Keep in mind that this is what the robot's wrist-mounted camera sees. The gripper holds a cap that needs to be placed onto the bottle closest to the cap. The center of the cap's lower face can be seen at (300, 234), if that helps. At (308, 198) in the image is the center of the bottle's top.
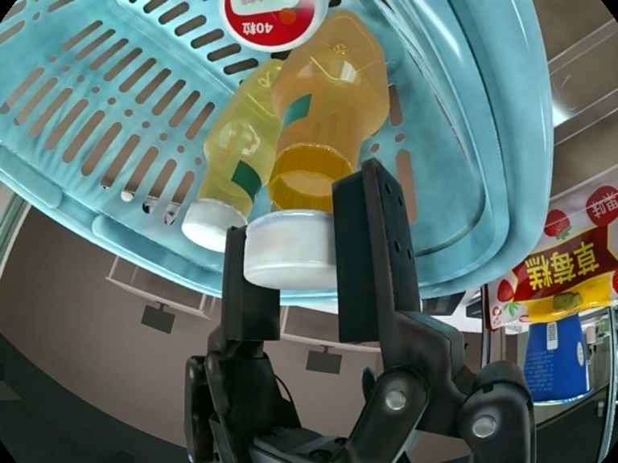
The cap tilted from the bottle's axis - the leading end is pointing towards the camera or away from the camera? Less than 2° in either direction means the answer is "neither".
towards

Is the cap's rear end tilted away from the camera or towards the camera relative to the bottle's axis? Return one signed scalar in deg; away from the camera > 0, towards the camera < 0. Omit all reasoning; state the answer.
+3

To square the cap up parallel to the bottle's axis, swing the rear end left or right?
left

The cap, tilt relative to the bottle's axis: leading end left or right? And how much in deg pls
11° left

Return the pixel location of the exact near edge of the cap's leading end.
(307, 208)

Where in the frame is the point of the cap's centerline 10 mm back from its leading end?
(300, 261)

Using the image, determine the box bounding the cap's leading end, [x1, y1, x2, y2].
[246, 208, 355, 252]

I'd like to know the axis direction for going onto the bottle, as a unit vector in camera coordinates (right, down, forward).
[0.17, -0.87, 0.46]

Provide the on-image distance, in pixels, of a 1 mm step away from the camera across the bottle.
1.5

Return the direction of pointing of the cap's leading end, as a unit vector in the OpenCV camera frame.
[-0.01, -0.92, 0.40]

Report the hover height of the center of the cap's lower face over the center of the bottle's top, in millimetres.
16

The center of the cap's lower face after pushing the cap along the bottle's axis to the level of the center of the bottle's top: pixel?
(308, 198)

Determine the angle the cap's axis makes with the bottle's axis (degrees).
11
